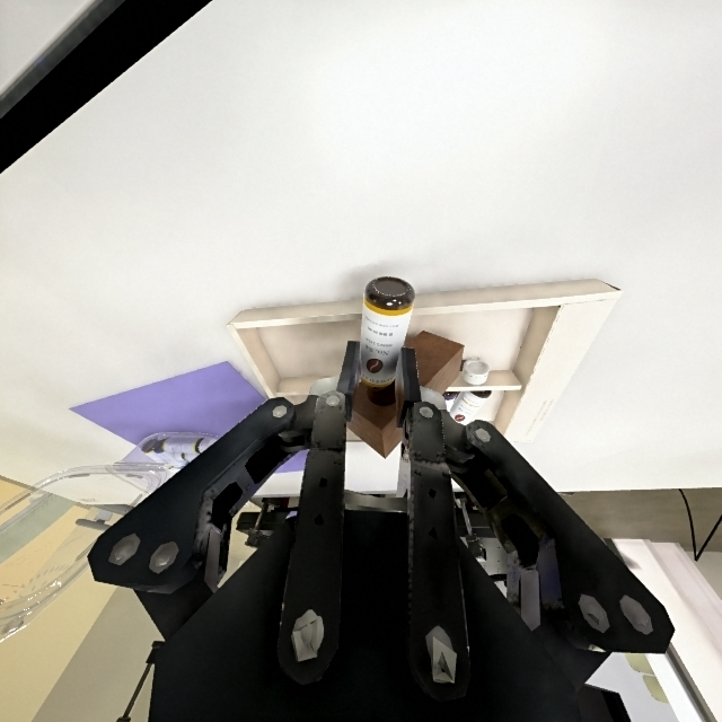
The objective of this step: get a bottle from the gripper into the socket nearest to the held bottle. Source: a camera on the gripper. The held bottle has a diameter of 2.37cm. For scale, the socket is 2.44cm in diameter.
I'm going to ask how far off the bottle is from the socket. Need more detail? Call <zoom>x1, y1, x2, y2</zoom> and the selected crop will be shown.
<zoom>280, 250, 460, 430</zoom>
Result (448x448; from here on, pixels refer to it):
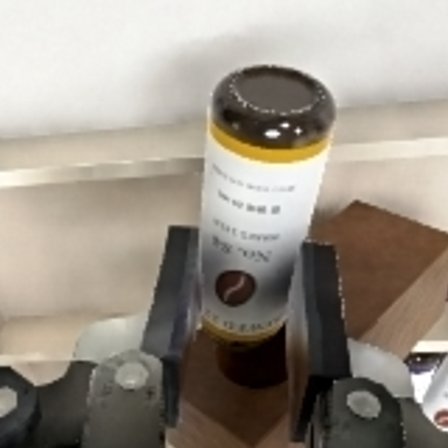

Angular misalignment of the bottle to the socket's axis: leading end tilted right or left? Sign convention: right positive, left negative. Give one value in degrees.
-10

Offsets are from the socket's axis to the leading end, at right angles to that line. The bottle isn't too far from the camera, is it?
Yes, it is.

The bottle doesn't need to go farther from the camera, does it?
No, it doesn't.

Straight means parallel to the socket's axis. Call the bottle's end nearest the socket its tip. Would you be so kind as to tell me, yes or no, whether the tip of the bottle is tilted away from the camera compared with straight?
Yes

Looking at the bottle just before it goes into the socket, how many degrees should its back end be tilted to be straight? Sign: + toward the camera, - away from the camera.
-7°

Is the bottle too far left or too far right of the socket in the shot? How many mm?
Left, 5 mm

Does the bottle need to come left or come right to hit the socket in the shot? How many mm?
Right, 5 mm
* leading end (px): (237, 327)
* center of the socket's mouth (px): (259, 352)
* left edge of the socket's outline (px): (215, 356)
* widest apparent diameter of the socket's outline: 89 px
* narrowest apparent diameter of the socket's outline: 67 px
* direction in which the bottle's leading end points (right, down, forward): [-0.06, 0.68, 0.73]
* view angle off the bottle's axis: 39°
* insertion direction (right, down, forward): [0.13, 0.75, 0.65]
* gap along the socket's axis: 9 mm
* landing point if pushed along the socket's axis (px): (240, 349)
